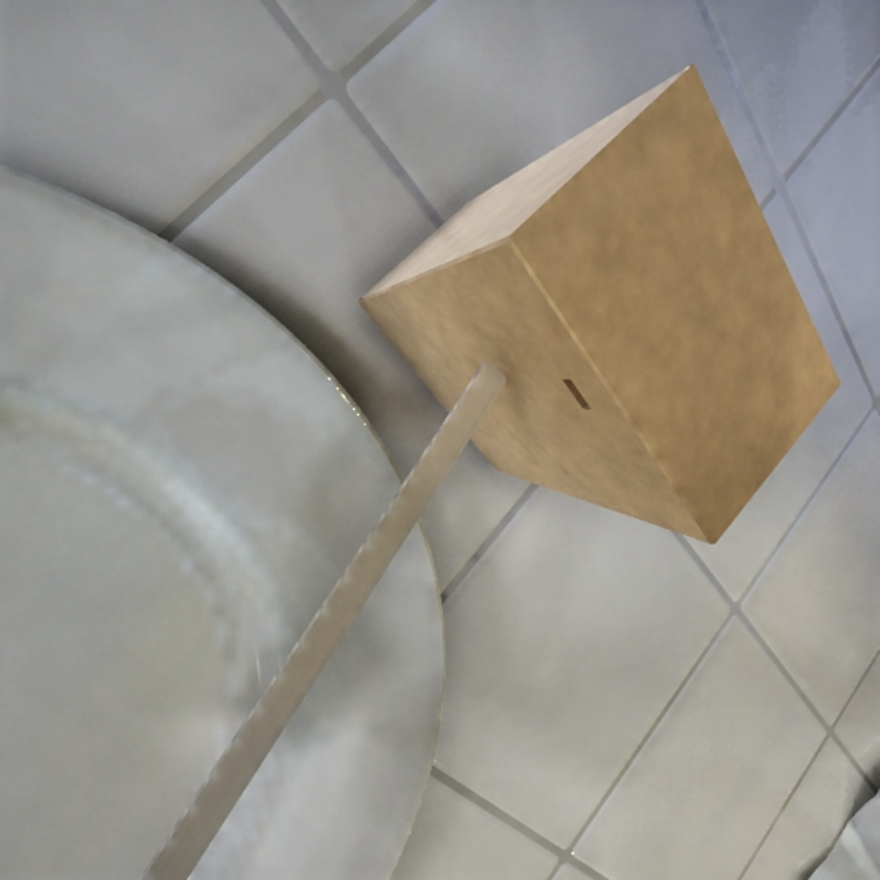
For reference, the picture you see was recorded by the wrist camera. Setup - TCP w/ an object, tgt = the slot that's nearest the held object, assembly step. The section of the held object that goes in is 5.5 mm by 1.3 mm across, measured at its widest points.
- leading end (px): (496, 369)
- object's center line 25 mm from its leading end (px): (417, 489)
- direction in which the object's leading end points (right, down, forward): [0.53, -0.79, 0.31]
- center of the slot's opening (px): (576, 394)
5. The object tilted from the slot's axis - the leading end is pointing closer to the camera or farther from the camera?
farther
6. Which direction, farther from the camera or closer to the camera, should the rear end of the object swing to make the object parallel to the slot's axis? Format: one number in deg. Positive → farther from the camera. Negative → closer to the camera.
5
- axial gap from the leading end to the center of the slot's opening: 3 mm
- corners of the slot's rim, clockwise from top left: (561, 378), (570, 379), (592, 410), (583, 409)
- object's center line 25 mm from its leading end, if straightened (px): (393, 473)
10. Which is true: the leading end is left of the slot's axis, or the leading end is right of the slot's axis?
left
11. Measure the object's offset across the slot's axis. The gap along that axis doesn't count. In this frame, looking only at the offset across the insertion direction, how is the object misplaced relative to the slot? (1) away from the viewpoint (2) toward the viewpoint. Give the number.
1
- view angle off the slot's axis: 65°
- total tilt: 12°
